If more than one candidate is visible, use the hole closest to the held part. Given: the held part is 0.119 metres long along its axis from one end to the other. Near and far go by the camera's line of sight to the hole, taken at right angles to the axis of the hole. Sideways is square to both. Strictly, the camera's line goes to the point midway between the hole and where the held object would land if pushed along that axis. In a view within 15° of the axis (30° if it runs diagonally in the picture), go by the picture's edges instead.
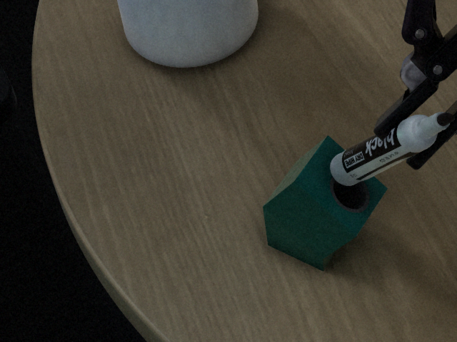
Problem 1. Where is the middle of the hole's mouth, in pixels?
(349, 192)

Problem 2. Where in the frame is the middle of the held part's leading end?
(345, 169)

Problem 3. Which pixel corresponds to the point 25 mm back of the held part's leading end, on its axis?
(364, 160)

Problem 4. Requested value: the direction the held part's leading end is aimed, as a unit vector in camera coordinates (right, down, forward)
[-0.31, 0.20, 0.93]

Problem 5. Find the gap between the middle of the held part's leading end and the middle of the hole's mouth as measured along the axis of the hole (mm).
5

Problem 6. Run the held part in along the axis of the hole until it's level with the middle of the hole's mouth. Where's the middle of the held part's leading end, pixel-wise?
(340, 173)

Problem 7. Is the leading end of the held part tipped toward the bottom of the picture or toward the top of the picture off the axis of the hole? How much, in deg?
5° up

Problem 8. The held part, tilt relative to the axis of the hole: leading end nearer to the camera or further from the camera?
further

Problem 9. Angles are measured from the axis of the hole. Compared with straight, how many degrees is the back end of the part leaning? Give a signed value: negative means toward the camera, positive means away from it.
-14°

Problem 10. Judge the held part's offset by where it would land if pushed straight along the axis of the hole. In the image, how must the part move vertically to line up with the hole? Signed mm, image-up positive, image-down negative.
-11 mm

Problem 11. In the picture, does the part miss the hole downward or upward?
It misses upward in the picture.

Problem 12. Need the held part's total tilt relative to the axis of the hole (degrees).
15
